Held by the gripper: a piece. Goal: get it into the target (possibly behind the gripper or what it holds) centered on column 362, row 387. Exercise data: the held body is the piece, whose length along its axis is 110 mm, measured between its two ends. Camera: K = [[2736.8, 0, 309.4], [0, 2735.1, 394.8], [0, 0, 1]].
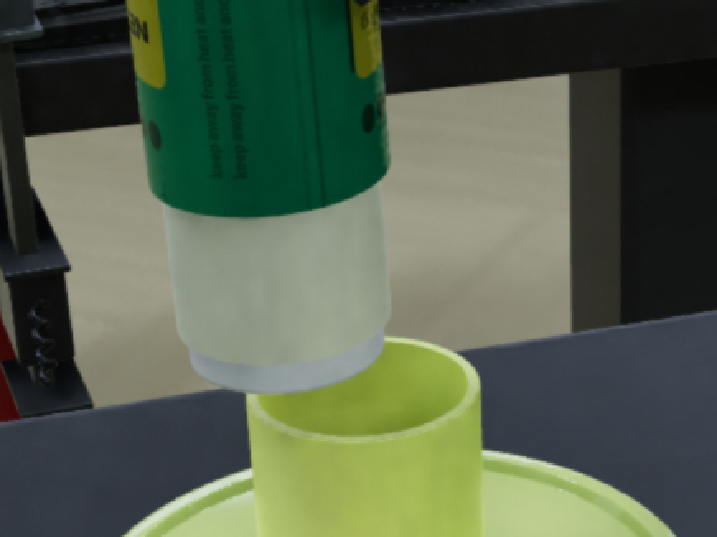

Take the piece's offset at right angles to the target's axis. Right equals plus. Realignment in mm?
9 mm

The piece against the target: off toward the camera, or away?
toward the camera

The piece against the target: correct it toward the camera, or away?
away
